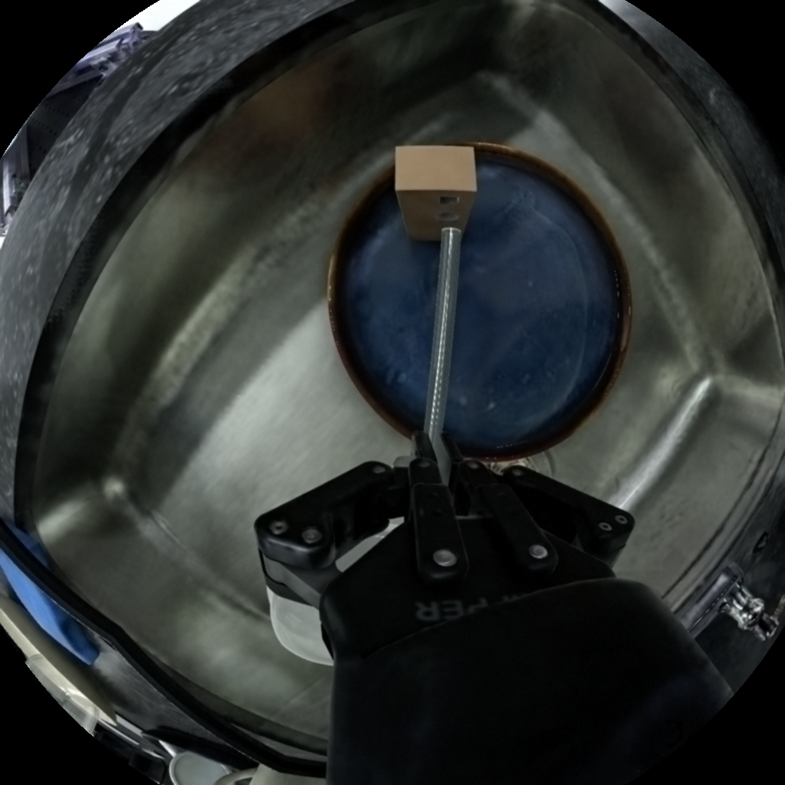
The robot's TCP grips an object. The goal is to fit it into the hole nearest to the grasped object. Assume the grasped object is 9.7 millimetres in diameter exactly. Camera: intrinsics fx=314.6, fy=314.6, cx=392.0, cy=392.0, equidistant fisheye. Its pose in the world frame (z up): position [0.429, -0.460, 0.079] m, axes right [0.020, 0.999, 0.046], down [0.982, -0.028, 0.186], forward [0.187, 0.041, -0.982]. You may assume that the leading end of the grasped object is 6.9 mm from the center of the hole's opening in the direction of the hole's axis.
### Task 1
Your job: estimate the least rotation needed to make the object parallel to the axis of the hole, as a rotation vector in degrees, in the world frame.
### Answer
[0, 0, 4]
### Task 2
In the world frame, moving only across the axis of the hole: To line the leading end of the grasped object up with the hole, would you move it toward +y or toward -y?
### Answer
-y
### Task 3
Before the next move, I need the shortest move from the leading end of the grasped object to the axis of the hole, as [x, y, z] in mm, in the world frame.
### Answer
[-0.1, -2.5, 1.7]
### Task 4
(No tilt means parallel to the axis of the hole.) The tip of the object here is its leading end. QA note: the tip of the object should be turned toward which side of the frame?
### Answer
Left
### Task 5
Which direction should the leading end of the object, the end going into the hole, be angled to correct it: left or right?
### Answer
left
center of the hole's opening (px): (447, 217)
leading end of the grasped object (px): (451, 230)
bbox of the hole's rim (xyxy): [435, 213, 458, 220]
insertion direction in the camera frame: [0.01, -0.98, -0.19]
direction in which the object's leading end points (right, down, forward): [0.08, -0.98, -0.18]
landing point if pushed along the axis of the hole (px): (451, 218)
